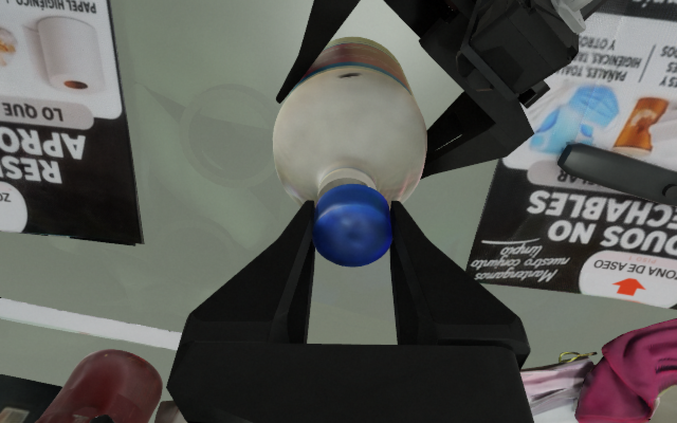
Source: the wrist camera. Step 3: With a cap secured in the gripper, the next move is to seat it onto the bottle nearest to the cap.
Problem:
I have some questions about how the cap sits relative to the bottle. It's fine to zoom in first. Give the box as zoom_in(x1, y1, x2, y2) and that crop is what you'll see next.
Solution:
zoom_in(290, 140, 430, 280)
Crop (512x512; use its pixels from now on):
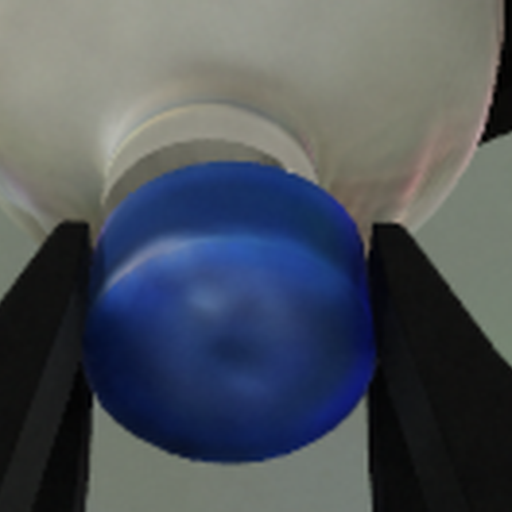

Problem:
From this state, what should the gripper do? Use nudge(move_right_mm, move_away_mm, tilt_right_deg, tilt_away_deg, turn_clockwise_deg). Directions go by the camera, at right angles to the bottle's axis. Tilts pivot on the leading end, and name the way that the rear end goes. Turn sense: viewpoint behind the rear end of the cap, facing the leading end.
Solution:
nudge(-2.2, 0.2, 0, -9, 0)
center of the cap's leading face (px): [229, 273]
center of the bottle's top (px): [209, 241]
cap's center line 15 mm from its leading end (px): [228, 370]
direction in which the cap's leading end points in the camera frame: [0.03, -0.62, 0.78]
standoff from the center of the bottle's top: 7.1 mm
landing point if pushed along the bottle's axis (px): [230, 240]
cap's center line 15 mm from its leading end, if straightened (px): [228, 350]
